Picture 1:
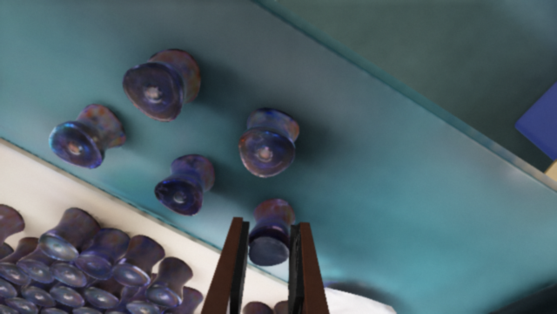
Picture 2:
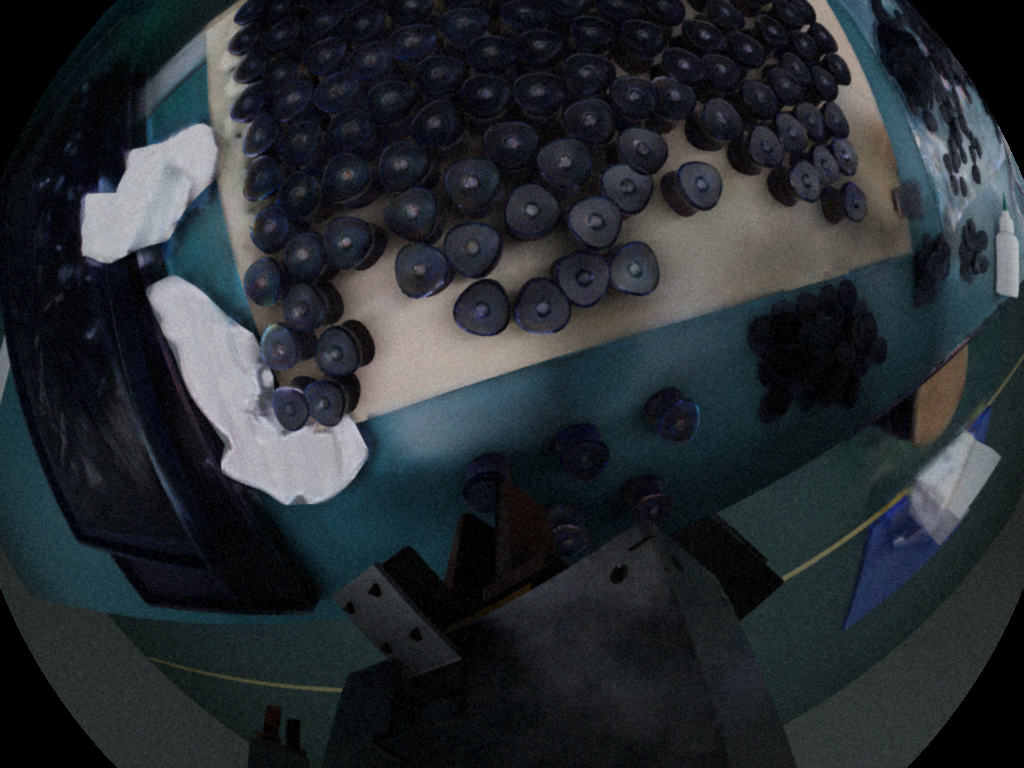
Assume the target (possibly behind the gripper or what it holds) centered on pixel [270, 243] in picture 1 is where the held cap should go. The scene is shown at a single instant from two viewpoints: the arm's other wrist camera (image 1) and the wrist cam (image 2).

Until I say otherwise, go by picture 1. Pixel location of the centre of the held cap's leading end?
[268, 251]

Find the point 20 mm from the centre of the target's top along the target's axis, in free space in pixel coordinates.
[263, 279]

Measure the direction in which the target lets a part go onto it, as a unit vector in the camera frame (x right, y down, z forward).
[0.11, -0.55, 0.83]

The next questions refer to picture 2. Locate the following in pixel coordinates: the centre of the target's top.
[487, 493]

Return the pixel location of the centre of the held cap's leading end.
[487, 497]

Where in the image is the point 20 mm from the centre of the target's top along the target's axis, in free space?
[484, 517]

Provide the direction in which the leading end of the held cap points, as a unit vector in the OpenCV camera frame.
[0.01, -0.38, 0.92]

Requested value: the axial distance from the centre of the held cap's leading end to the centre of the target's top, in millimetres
5 mm

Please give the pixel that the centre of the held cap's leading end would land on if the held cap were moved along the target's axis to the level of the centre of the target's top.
[487, 492]

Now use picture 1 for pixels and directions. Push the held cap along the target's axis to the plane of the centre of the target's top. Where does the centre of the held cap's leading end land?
[269, 243]

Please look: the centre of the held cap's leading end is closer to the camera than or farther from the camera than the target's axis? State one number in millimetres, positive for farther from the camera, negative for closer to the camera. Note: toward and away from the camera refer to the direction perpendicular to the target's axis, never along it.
0

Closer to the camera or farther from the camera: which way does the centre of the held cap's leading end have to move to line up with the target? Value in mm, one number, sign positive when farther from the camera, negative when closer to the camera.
0

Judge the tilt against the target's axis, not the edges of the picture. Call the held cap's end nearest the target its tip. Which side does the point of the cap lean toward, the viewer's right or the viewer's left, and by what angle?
The viewer's left, 4.8°

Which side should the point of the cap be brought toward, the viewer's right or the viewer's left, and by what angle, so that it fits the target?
The viewer's right, 4.8°

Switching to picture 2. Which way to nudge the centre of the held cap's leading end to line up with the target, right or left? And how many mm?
0 mm
